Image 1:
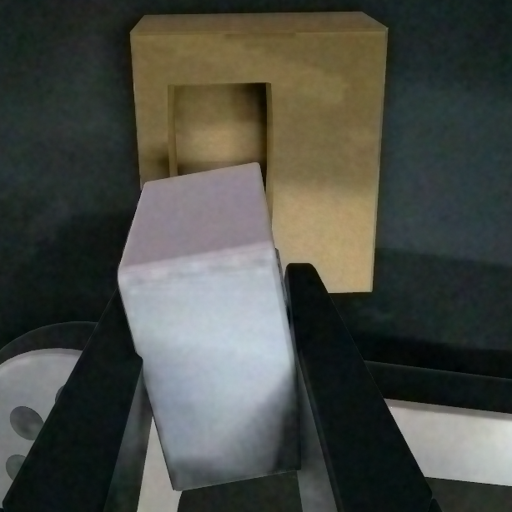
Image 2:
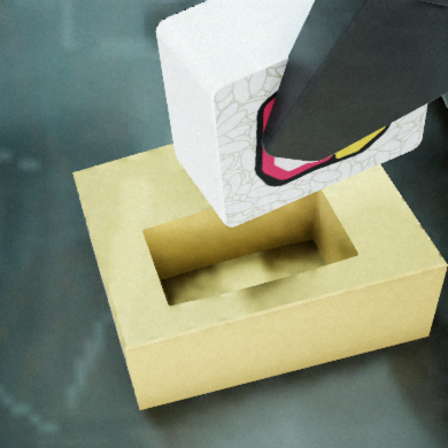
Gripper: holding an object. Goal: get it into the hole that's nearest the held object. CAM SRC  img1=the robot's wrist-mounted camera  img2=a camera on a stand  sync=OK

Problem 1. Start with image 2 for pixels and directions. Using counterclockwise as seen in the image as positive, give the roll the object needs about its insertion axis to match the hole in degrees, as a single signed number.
-9
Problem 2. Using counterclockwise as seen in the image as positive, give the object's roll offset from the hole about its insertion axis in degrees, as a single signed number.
9
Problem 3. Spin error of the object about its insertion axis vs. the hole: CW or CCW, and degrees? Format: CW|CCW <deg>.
CCW 9
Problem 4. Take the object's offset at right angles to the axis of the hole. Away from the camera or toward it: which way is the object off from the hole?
away
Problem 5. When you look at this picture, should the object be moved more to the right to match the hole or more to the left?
left
